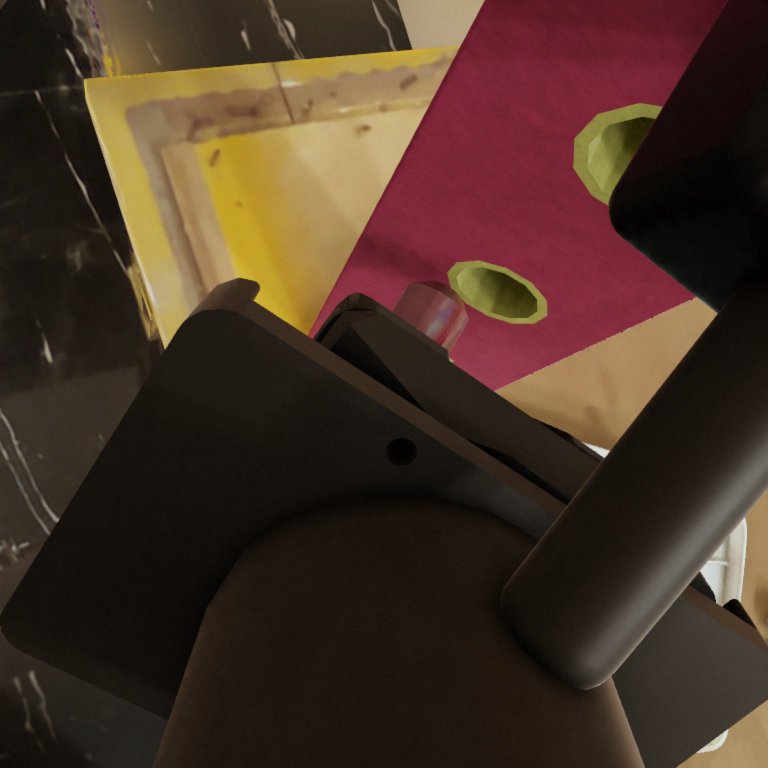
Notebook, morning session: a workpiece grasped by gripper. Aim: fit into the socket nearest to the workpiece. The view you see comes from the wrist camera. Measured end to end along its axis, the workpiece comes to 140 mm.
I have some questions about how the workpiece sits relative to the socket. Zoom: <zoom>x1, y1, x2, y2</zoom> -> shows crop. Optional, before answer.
<zoom>320, 120, 640, 440</zoom>
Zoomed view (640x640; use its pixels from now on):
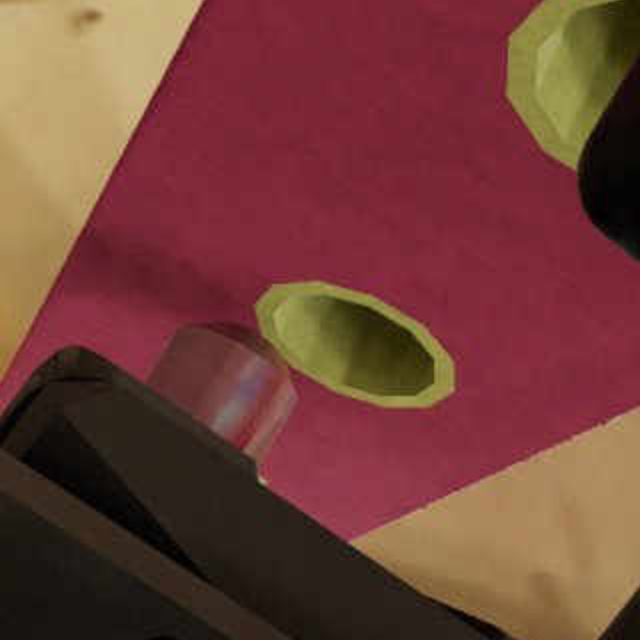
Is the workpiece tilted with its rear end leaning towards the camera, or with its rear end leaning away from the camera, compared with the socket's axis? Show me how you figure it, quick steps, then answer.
If it were straight, the workpiece would be seen about 64° from end-on
It's seen about 72° from end-on
Its rear end leans 72 - 64 = 8° away from the camera, so its leading end points towards the camera
Answer: away
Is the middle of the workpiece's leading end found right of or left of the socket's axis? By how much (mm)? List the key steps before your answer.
Leading end at (249, 343), socket at (353, 347)
Gap along the axis ≈ 7.4 mm
Pushed straight in, it lands at (269, 302)
Its miss has a component of 95.4 px left
Scale that way ≈ 6.75 px/mm
Offset = 95.4 / 6.75 = 14.1 mm
Answer: 14.1 mm left
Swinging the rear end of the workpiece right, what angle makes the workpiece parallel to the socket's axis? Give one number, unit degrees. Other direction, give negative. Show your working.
Leading end at (249, 343)
10 mm back along its center line: (214, 400)
If it were straight, that would be at (221, 399)
The difference has a component of 5.8 px left
At about 6.9 px/mm, that's 5.8 / 6.9 = 0.8 mm
Its rear end leans asin(0.8 / 10) = 5° that way, so its leading end points right
Answer: 5
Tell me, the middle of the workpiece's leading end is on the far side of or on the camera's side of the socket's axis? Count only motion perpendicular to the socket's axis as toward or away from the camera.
camera's side
